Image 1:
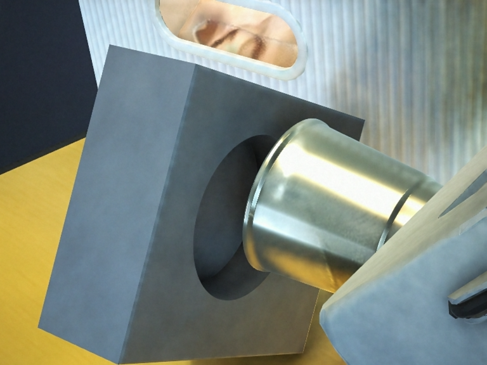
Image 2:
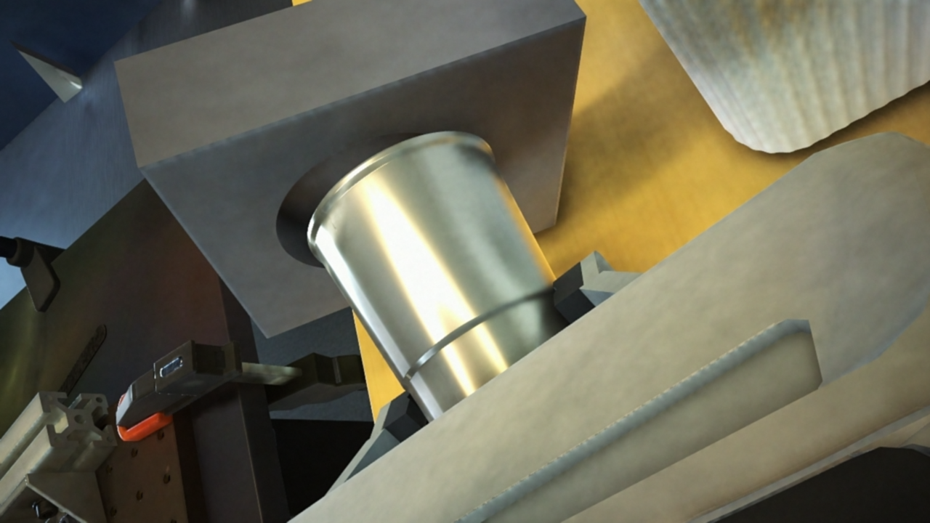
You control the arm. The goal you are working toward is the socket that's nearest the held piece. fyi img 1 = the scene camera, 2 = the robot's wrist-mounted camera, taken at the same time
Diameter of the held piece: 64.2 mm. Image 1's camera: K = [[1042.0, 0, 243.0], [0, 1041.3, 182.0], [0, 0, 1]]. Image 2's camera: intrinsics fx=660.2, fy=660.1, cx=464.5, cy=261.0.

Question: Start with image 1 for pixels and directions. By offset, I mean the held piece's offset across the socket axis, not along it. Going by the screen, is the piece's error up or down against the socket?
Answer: The error is up on the screen.
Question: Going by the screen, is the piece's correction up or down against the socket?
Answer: The correction is down on the screen.
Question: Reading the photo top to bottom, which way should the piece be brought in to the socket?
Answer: Toward the bottom
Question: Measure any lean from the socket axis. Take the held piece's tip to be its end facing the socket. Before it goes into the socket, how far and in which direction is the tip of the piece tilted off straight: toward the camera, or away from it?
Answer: 6° toward the camera
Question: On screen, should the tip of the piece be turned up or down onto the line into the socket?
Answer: down
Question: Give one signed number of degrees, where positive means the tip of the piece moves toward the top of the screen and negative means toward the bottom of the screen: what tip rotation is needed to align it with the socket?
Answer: -5
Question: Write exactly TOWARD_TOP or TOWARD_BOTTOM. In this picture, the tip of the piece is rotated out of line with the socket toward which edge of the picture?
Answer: TOWARD_TOP
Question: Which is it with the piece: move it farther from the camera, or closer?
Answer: Move it closer to the camera, 5.8 mm.
